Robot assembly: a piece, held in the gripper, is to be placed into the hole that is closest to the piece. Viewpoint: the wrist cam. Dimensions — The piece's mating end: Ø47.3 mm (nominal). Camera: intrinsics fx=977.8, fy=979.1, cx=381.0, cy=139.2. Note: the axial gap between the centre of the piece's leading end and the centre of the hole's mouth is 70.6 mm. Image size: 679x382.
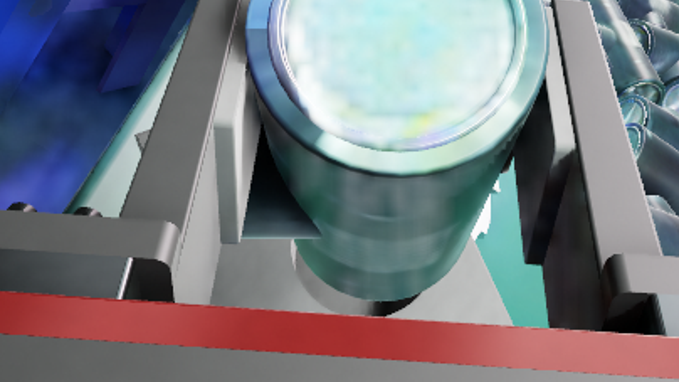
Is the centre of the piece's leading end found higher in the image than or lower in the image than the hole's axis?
Lower

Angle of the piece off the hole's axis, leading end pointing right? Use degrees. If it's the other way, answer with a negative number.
0.7

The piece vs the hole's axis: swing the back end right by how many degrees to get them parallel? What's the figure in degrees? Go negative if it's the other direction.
0.7

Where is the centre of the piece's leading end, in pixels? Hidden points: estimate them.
(380, 211)

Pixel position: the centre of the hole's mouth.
(364, 245)

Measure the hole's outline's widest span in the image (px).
147 px

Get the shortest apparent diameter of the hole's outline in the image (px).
143 px

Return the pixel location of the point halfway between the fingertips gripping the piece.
(393, 55)

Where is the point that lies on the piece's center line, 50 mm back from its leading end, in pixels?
(386, 150)

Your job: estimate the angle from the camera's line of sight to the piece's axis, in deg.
15.0°

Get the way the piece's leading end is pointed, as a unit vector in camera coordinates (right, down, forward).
[-0.03, 0.33, 0.94]

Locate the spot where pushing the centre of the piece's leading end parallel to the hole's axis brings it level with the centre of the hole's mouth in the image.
(372, 267)
